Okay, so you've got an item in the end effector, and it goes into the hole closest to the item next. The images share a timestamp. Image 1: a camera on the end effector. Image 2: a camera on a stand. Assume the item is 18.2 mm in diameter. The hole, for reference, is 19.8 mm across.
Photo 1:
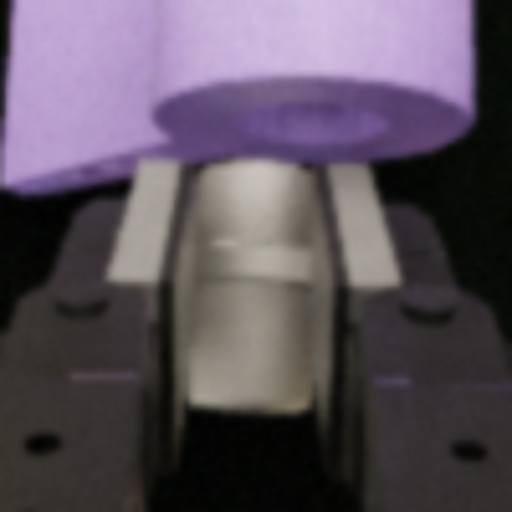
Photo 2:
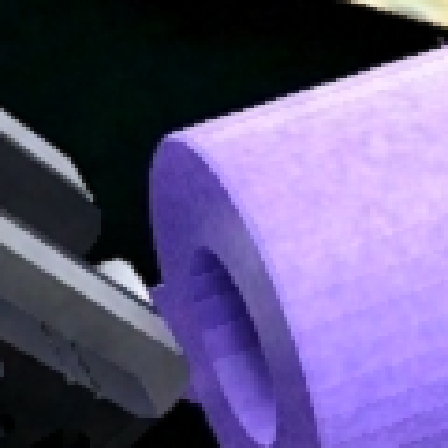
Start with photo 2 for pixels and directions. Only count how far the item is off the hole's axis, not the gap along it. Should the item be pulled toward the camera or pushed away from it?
pulled

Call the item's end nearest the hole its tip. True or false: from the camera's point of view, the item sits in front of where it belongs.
False
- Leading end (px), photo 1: [257, 173]
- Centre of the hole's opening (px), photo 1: [310, 125]
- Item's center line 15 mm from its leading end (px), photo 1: [253, 288]
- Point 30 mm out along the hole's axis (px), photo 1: [305, 359]
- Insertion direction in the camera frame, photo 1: [0.03, -0.97, 0.25]
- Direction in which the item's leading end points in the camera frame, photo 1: [0.03, -0.96, 0.26]
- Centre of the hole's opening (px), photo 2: [233, 347]
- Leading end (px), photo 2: [146, 332]
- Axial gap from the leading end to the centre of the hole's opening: 6 mm
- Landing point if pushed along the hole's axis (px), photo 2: [205, 312]
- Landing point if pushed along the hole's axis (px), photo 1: [258, 127]

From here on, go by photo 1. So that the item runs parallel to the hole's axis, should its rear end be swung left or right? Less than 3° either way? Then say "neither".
neither

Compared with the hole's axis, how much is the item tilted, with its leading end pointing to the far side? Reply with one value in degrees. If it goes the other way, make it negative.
1

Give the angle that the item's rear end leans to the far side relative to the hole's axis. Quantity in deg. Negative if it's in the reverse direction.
-1
